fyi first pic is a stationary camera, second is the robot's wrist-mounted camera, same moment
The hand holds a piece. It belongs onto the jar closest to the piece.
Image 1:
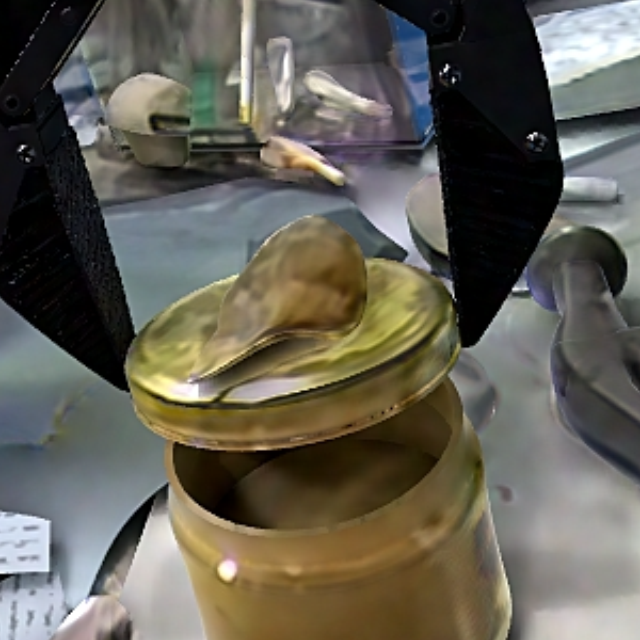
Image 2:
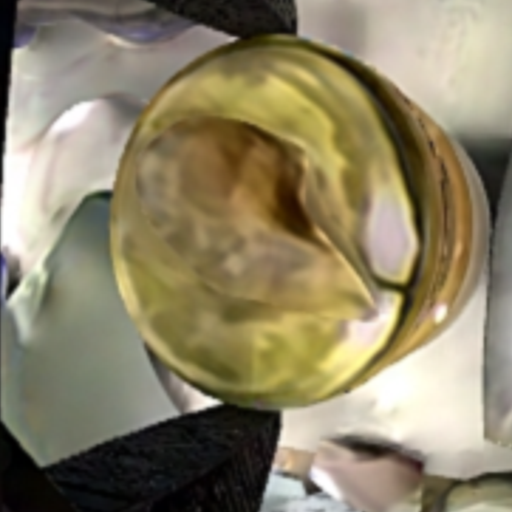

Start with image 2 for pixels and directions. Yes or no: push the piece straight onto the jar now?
No. Swing the piece's back end 9.0 deg nearer to the camera, pivoting on its leading end. Then push it straight on.
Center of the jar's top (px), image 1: [309, 426]
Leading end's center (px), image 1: [293, 361]
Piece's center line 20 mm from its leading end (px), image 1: [277, 290]
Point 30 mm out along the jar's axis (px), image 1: [285, 334]
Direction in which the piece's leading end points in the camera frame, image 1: [0.23, 0.90, 0.37]
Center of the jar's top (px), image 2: [302, 224]
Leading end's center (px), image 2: [274, 222]
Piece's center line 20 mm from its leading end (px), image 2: [230, 220]
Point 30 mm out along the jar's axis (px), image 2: [263, 222]
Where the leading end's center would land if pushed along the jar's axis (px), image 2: [301, 224]
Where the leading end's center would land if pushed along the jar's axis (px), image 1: [309, 426]
